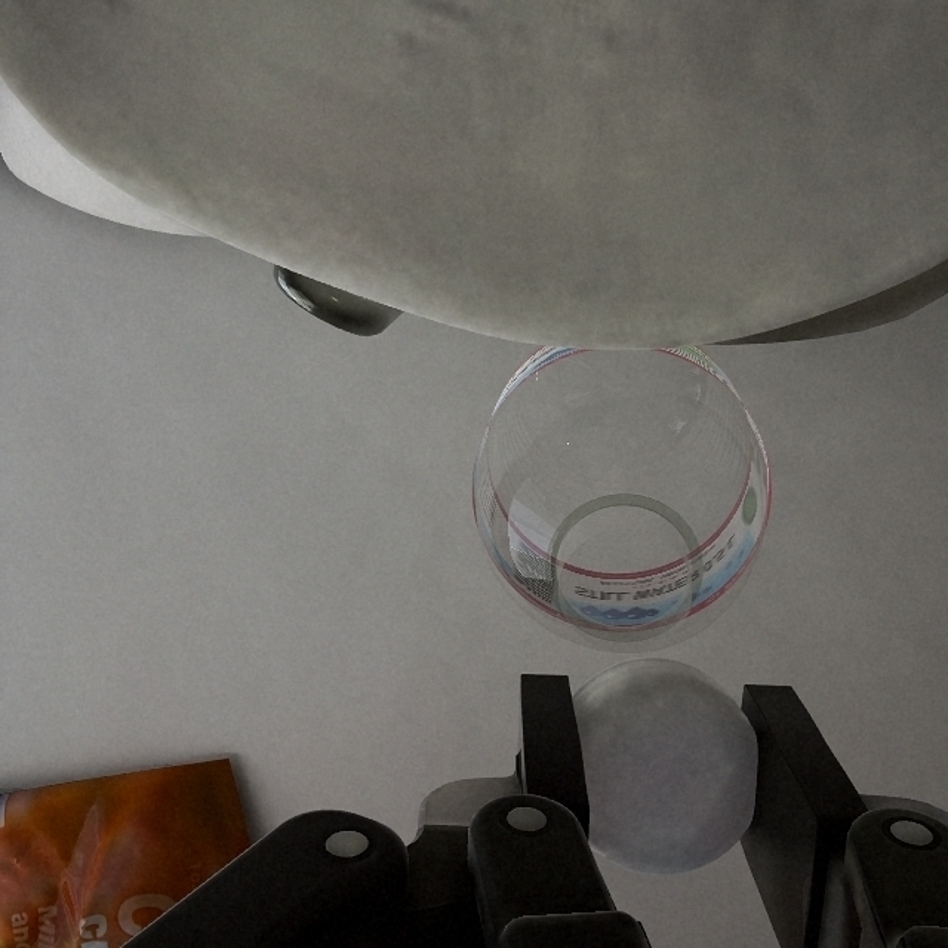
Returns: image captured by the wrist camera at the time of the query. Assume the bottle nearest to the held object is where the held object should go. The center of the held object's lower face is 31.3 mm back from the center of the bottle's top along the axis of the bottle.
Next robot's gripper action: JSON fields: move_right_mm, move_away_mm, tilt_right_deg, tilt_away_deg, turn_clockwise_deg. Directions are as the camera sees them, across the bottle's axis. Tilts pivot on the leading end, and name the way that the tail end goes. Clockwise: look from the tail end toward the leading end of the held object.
{"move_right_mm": -2.2, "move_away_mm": -12.9, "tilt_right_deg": -6, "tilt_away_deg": 14, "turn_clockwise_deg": 0}
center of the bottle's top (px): [624, 591]
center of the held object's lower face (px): [650, 754]
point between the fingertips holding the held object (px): [648, 741]
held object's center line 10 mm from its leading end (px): [661, 774]
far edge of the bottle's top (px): [629, 653]
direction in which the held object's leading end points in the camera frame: [0.02, -0.02, 1.00]
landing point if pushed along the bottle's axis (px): [643, 661]
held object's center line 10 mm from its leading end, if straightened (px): [653, 791]
